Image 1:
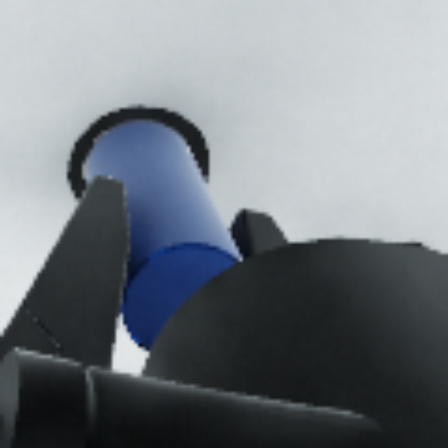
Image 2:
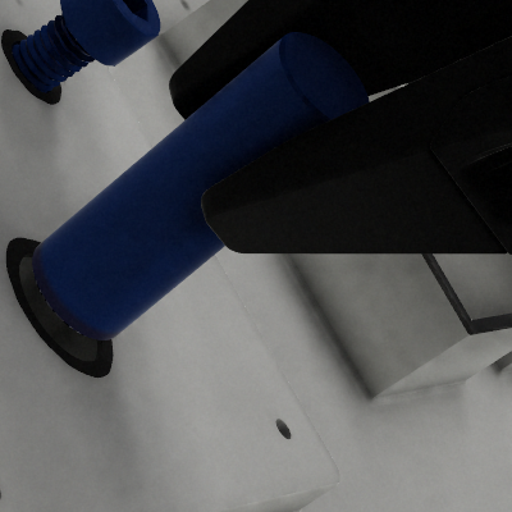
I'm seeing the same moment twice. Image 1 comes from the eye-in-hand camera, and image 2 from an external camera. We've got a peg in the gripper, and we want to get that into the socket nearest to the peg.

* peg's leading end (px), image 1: [138, 168]
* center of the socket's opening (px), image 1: [138, 169]
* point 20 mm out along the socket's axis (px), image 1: [151, 233]
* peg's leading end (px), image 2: [75, 292]
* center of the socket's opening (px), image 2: [61, 307]
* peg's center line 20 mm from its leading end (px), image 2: [173, 209]
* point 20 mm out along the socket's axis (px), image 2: [173, 230]
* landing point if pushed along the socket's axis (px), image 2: [53, 307]
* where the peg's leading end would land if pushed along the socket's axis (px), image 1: [136, 156]

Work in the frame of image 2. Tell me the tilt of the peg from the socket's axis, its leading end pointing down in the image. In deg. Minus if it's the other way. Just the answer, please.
5

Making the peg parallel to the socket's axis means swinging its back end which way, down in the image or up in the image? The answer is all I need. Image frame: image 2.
down

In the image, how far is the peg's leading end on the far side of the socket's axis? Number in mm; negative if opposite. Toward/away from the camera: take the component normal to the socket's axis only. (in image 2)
-2

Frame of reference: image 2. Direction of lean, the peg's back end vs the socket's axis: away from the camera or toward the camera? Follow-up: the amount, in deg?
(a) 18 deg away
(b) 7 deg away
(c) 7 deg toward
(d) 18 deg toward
c

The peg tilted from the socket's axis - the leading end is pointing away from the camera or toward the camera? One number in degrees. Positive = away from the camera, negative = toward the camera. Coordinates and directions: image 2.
7

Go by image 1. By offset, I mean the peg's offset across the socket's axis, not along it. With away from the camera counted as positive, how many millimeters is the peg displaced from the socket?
-2 mm

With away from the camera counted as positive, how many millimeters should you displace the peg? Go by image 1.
2 mm
